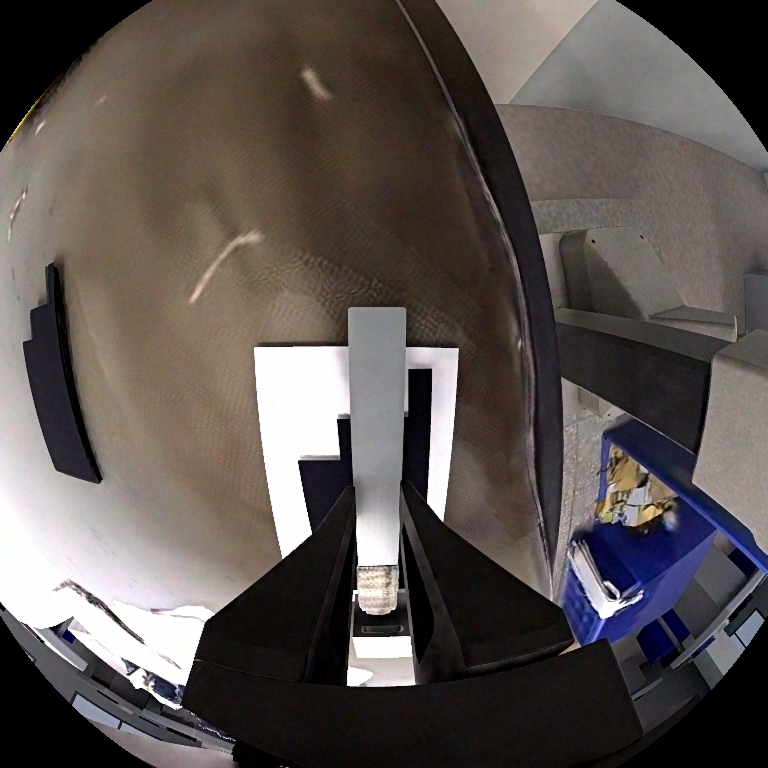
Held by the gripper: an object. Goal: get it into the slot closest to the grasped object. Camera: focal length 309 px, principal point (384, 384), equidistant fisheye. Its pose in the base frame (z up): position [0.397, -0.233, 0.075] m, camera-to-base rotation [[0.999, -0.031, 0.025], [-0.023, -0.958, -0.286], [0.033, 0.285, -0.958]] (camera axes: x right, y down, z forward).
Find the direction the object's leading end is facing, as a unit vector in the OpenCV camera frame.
[-0.01, 0.96, 0.29]
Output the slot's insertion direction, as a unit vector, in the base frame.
[0.00, -1.00, 0.00]
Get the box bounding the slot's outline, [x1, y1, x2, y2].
[363, 625, 401, 632]
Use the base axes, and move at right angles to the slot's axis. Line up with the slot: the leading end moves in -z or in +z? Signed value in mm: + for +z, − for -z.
1.8
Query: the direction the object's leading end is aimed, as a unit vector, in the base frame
[-0.03, -1.00, 0.00]
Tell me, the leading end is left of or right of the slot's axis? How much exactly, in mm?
1.6 mm left
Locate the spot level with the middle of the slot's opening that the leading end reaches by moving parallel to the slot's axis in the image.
(379, 626)
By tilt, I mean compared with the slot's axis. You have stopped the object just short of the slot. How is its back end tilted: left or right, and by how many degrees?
Right, 2°
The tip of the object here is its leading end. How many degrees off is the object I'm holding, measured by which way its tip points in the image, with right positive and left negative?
-2°
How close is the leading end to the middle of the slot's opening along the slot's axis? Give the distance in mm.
16.3 mm
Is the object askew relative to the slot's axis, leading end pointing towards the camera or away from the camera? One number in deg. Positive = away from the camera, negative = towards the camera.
0
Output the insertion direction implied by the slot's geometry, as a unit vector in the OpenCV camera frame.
[0.02, 0.96, 0.29]
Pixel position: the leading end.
(378, 613)
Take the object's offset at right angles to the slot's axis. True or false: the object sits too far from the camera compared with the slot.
True
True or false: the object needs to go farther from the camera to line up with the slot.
False
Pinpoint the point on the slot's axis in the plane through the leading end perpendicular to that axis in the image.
(381, 615)
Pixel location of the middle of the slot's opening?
(382, 629)
